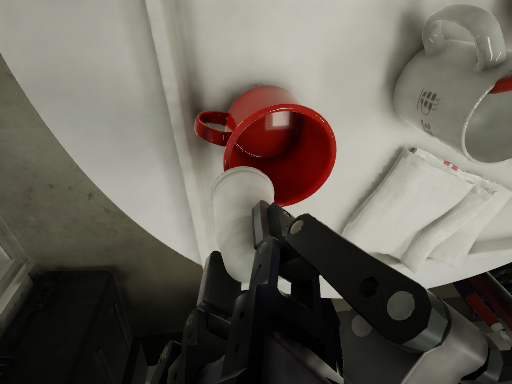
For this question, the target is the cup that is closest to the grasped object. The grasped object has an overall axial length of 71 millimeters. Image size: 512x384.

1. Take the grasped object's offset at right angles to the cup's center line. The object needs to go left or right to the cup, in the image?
Right

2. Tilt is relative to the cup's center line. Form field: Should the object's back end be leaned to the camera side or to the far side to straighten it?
The back end should be leaned 3.1° to the far side.
